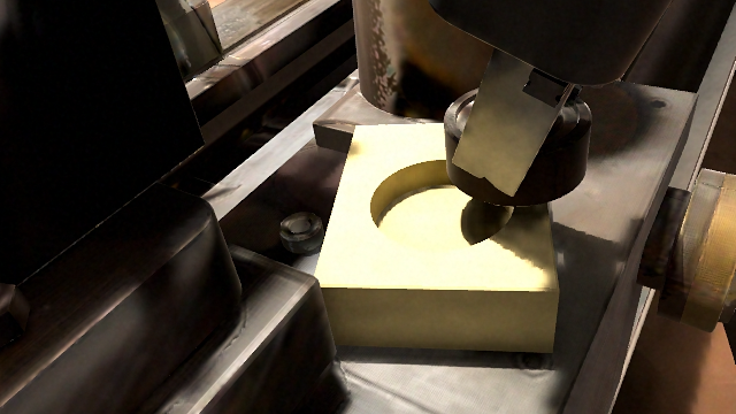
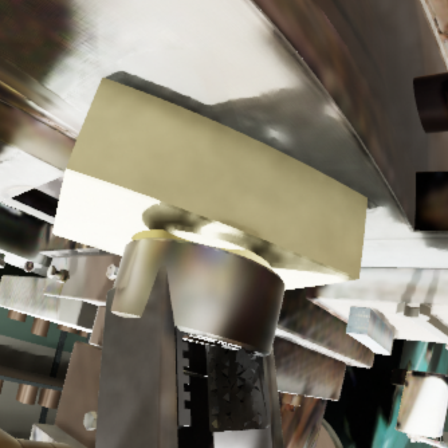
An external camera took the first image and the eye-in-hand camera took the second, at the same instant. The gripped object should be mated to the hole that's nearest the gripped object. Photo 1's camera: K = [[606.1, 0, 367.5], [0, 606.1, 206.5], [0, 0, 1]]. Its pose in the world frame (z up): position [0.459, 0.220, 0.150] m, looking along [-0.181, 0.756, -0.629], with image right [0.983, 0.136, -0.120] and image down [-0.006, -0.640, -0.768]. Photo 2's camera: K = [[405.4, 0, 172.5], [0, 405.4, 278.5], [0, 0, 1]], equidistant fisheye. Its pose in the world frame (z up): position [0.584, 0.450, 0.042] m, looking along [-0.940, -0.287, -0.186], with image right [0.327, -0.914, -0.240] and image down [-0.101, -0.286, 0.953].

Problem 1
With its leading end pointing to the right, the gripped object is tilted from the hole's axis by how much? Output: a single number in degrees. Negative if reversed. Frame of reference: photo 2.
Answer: 1
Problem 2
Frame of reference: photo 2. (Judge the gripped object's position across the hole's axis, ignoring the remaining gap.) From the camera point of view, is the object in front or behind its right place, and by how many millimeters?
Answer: In front, 28.3 mm
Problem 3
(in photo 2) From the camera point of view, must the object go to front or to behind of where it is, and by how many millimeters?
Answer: To behind, 28.3 mm
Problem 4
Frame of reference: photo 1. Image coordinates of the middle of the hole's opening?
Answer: (440, 201)
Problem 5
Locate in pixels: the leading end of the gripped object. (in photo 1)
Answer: (514, 165)
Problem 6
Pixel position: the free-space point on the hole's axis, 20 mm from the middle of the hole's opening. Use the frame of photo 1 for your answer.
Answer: (438, 157)
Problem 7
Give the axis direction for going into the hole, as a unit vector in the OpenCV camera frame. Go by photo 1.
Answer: [0.12, 0.77, 0.63]
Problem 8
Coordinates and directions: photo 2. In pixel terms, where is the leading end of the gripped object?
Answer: (205, 266)
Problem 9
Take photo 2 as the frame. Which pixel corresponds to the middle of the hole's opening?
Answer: (200, 257)
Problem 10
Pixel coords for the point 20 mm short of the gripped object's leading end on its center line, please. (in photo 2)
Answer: (188, 330)
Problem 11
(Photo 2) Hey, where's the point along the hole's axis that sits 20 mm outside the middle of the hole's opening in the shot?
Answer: (188, 308)
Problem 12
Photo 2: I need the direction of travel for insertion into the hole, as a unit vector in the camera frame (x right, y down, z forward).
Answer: [0.24, -0.95, 0.19]
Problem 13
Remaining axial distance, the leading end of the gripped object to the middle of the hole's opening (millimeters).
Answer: 10.1 mm
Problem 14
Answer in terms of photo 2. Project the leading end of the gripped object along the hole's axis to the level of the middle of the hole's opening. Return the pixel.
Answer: (212, 236)
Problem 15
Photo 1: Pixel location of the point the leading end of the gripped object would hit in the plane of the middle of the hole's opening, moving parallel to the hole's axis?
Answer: (513, 187)
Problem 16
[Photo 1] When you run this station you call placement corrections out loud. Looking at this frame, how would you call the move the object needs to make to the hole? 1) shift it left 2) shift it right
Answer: 1
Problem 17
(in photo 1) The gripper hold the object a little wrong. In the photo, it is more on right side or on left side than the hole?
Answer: Right side
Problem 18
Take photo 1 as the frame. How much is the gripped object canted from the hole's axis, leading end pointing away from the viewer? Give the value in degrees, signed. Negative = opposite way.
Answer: -1
